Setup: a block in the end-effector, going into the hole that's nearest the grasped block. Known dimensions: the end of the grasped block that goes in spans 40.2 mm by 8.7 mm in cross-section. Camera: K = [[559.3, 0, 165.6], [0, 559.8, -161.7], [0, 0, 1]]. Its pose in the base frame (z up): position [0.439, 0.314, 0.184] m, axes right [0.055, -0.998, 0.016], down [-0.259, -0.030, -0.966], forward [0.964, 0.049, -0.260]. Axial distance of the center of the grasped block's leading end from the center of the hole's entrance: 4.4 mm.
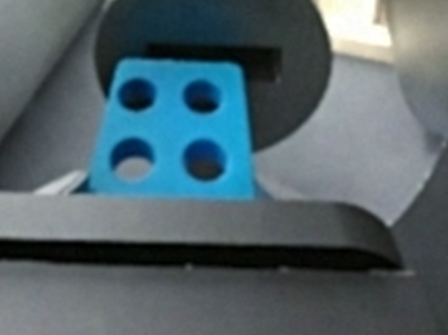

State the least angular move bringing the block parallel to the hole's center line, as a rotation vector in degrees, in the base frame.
[0, 10, 0]
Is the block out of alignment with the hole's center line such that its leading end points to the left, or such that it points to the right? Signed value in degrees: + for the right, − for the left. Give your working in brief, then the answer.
Leading end at [179, 70]
30 mm back along its center line: [174, 158]
If it were straight, that would be at [175, 143]
The difference has a component of 1.2 px to the left
At about 3.71 px/mm, that's 1.2 / 3.71 = 0.3 mm
Its rear end leans asin(0.3 / 30) = 1° that way, so its leading end points to the right
Answer: 1
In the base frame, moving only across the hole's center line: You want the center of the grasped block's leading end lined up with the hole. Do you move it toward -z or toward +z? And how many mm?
-z, 0.1 mm
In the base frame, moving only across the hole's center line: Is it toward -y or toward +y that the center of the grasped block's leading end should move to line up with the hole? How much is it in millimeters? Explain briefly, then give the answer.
Move to the right ≈ 10.6 mm, along [0.00, -1.00, 0.03]
Move away from the viewer ≈ 0.3 mm, along [0.00, -0.03, -1.00]
y: 10.6 × -1.0 + 0.3 × -0.03 = -10.6 mm
Answer: -y, 10.6 mm
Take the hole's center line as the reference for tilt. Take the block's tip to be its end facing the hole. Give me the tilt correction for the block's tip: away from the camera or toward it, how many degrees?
Away from the camera, 10°
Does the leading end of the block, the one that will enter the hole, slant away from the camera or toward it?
toward
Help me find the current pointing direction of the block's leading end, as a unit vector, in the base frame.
[0.98, -0.01, 0.18]
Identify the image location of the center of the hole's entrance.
[212, 62]
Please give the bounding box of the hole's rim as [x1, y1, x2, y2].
[143, 42, 282, 82]
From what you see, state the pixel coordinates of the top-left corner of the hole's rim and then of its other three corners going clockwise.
[143, 42], [282, 47], [280, 82], [144, 77]
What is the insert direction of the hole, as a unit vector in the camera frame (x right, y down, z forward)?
[0.05, -0.26, 0.96]
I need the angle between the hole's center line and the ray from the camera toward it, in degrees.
37 degrees
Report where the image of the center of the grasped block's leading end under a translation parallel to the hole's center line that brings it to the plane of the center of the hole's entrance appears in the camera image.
[179, 61]
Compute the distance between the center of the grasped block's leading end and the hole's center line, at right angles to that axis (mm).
10.6 mm
